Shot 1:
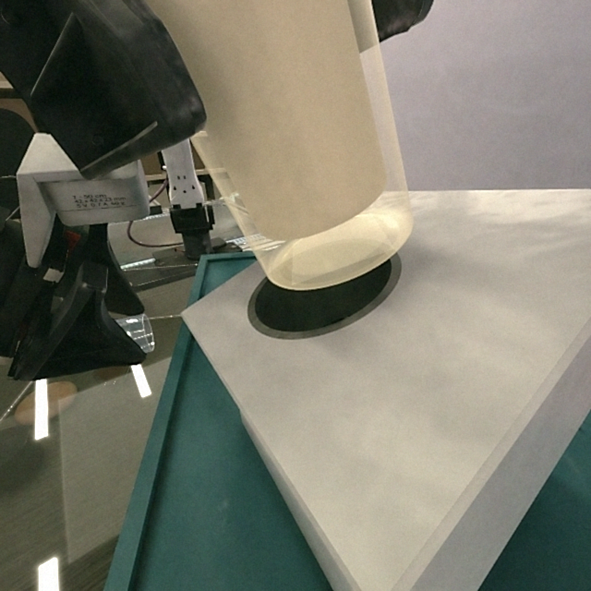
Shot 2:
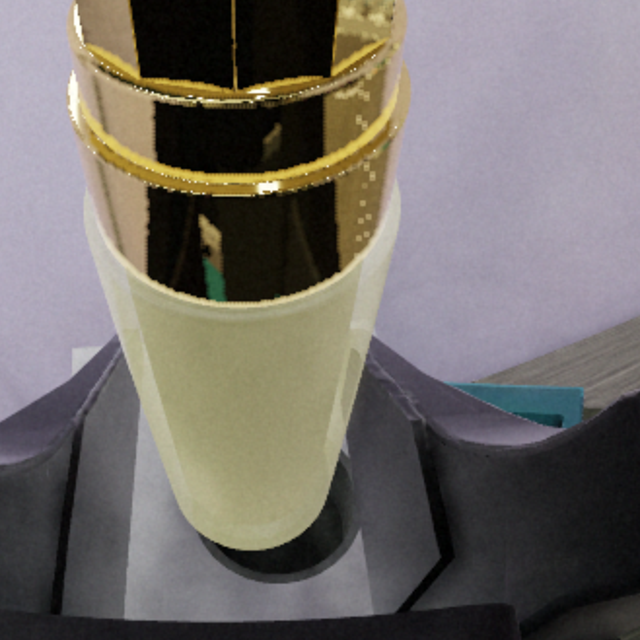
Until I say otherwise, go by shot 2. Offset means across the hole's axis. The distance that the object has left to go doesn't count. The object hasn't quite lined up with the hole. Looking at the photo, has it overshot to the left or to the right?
It has overshot to the left.

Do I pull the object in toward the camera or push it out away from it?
Pull it in toward the camera, 4.0 mm.
